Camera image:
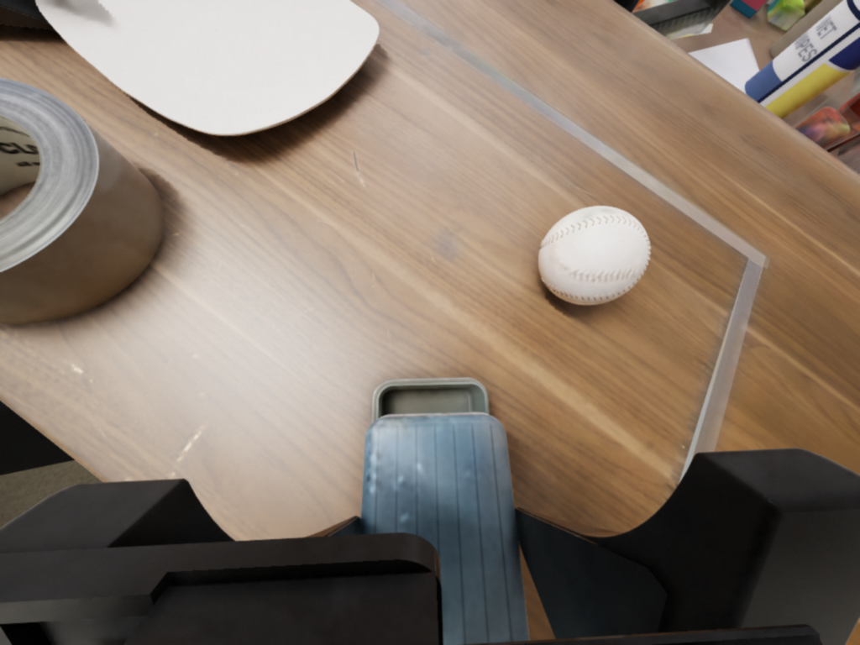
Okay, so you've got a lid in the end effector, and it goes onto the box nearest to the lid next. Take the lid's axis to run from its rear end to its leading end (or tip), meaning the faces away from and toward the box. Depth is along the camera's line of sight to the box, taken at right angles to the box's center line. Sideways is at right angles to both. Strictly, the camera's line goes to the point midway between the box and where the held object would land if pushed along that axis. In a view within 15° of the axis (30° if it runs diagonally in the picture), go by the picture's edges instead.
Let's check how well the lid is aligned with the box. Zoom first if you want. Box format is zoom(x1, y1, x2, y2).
zoom(170, 225, 590, 645)
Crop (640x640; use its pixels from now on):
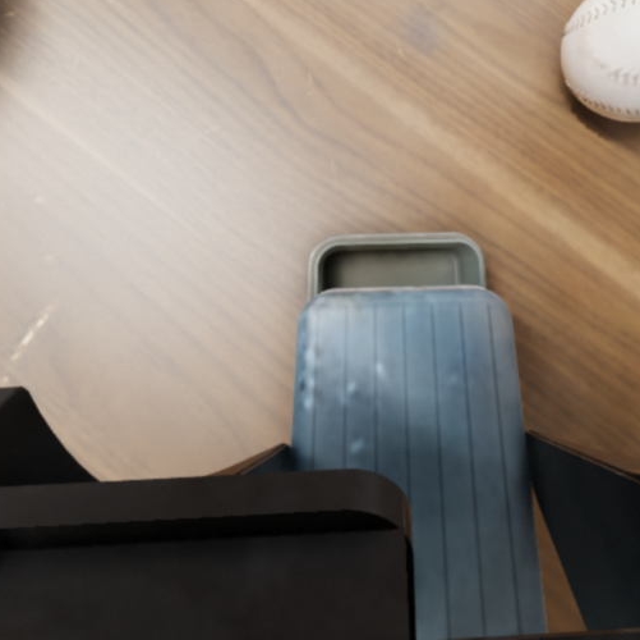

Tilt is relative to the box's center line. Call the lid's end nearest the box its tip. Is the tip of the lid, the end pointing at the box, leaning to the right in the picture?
Yes

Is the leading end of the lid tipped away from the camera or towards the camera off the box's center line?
Away

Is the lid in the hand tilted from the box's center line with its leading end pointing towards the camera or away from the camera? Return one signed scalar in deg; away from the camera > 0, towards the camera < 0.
+9.5

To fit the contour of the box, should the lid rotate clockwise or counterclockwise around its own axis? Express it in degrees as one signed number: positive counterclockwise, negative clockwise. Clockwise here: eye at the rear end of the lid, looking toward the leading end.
+0.8

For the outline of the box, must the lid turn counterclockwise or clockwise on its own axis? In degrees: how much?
0.8° counterclockwise

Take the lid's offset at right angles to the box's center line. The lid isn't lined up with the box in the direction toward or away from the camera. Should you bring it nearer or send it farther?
Nearer

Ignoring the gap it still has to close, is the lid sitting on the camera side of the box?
No
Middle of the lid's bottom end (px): [408, 467]
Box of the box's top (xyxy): [307, 237, 506, 578]
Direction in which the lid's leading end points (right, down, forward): [0.00, 0.35, 0.94]
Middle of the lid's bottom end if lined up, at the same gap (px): [414, 400]
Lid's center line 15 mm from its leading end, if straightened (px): [417, 490]
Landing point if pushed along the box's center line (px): [399, 446]
